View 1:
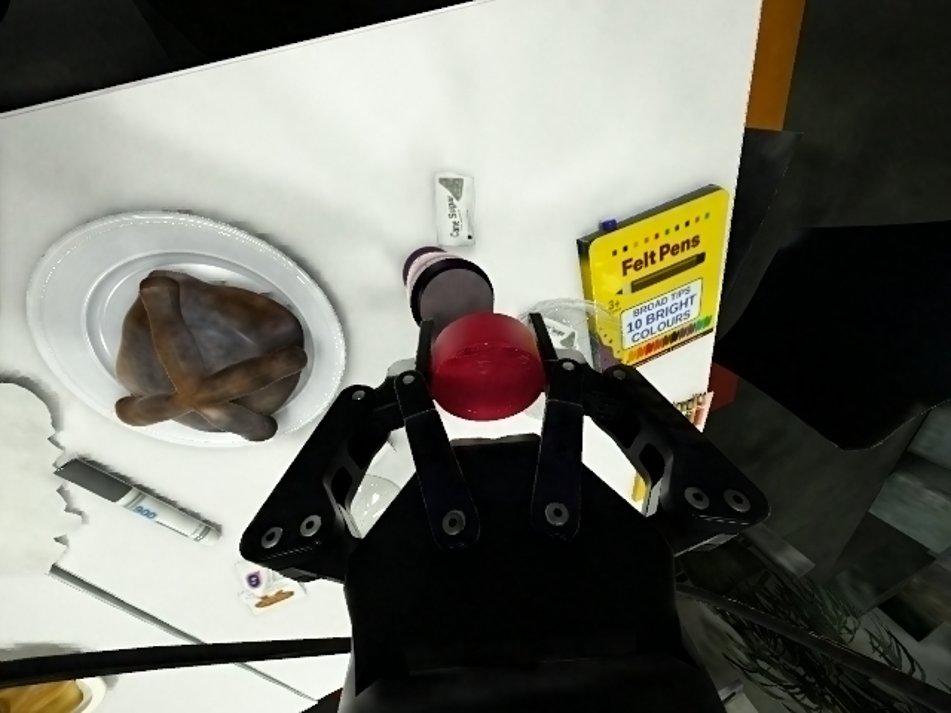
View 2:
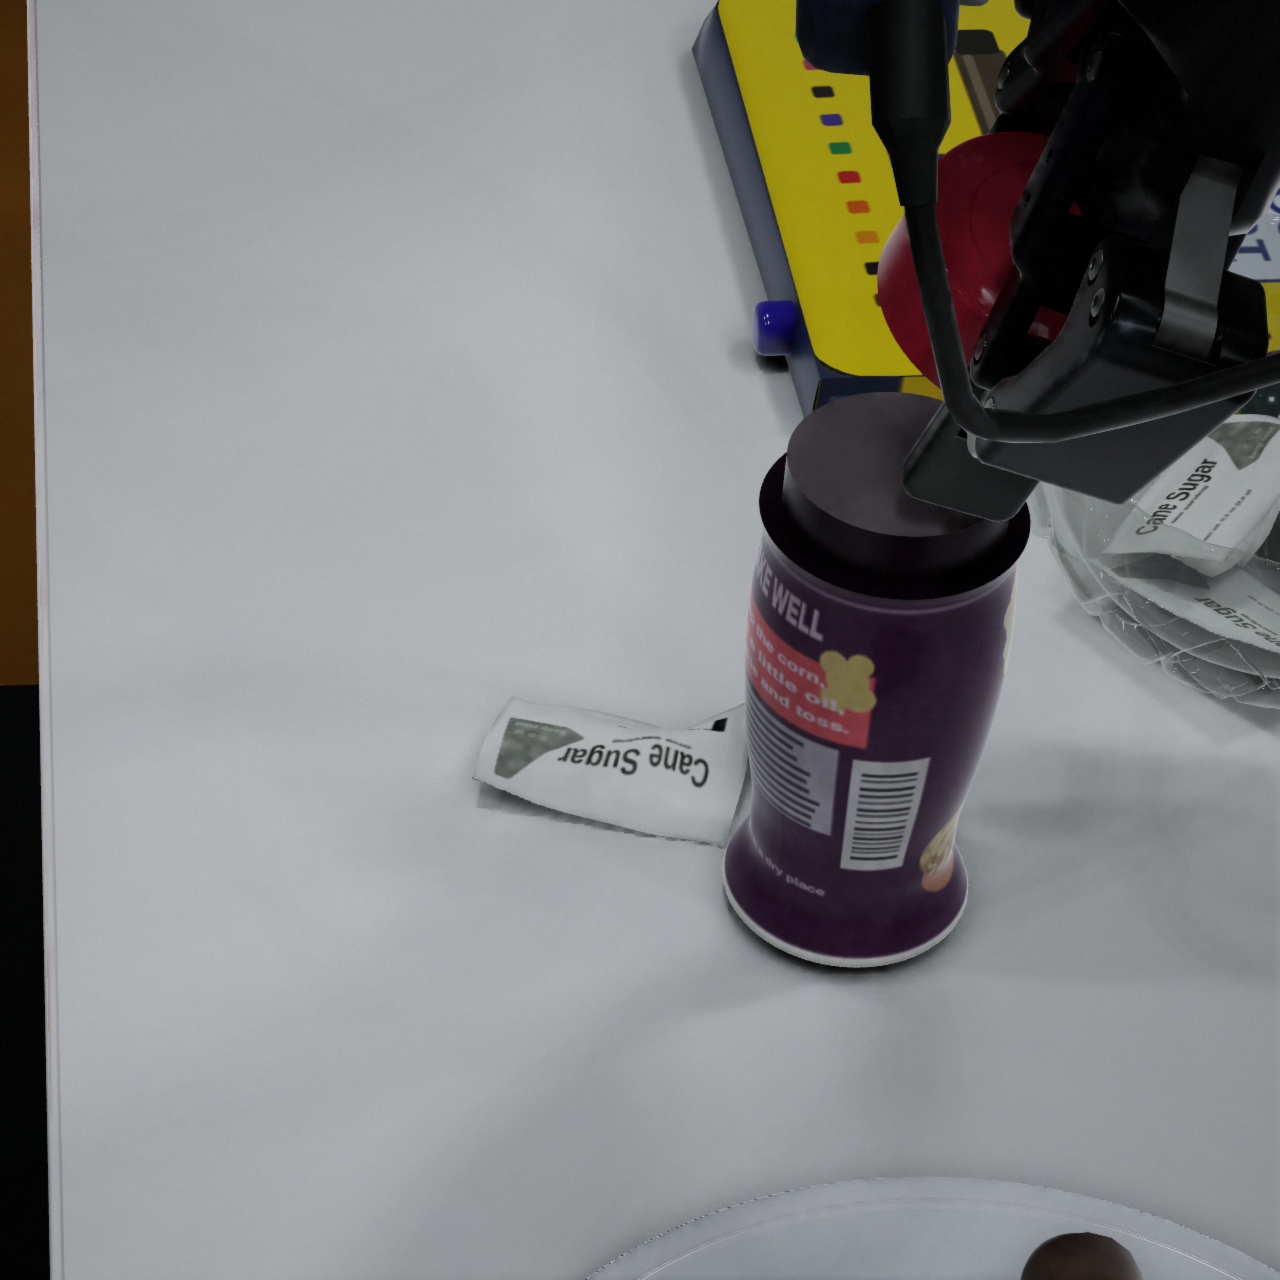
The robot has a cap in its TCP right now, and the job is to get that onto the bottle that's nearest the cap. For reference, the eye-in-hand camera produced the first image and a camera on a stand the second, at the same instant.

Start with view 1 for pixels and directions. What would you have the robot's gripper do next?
Tilt the cap's tail end 12° right and 17° toward the top of the picture, pivoting on its leading end. Shift the cap 5 mm left and 15 mm toward the top of the picture. Then guide it straight on.
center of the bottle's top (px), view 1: (458, 307)
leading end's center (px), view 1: (484, 355)
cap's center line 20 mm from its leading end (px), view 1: (488, 386)
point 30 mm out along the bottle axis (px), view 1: (472, 324)
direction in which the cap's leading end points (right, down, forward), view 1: [-0.06, -0.67, 0.74]
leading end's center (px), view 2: (1005, 312)
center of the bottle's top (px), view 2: (901, 462)
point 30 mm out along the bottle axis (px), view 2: (919, 331)
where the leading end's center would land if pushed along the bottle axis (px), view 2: (983, 459)
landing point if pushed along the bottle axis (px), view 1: (467, 331)
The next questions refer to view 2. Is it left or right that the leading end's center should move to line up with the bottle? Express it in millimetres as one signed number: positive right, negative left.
-15
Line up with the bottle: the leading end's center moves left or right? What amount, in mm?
left, 15 mm
